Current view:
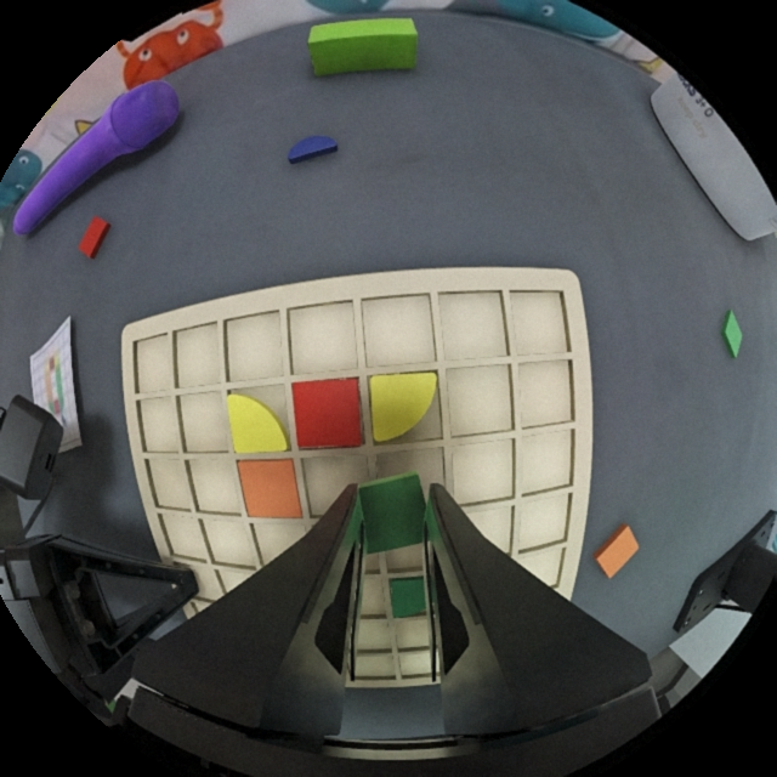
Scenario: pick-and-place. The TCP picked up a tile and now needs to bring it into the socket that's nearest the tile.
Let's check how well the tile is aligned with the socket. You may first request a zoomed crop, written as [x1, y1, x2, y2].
[300, 430, 490, 620]
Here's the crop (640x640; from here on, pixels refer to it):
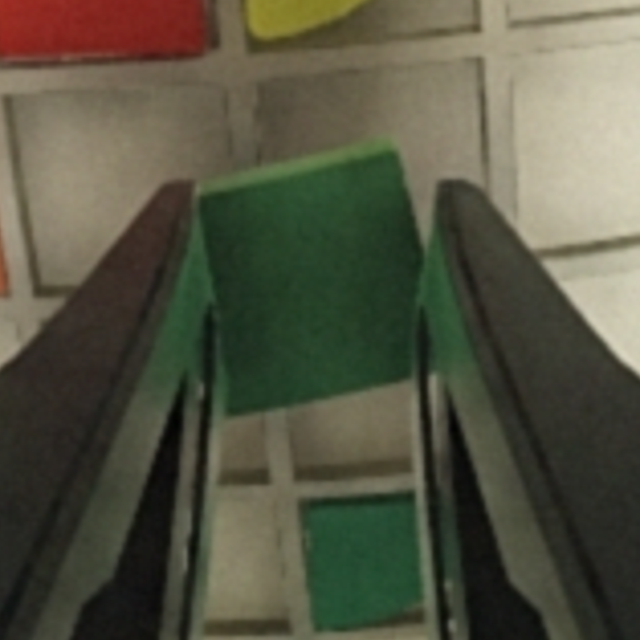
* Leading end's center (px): [302, 274]
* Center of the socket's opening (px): [376, 179]
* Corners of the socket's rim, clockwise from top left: [250, 80], [482, 58], [493, 267], [273, 289]
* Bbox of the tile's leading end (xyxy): [149, 133, 448, 398]
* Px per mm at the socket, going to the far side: 8.0
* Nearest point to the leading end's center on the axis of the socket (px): [386, 232]
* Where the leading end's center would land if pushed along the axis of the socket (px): [302, 216]

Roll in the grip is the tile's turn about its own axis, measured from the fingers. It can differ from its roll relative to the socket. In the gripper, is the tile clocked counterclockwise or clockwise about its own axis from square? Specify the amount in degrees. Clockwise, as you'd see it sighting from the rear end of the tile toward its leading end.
14° counterclockwise

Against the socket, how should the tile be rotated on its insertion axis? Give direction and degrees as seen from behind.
Clockwise 9°

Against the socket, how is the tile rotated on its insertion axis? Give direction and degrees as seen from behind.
Anticlockwise 9°

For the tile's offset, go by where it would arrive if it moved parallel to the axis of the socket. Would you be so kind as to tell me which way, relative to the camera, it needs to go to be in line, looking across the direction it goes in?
Toward the camera

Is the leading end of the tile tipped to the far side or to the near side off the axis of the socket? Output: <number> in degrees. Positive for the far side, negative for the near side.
1
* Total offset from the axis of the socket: 9.7 mm
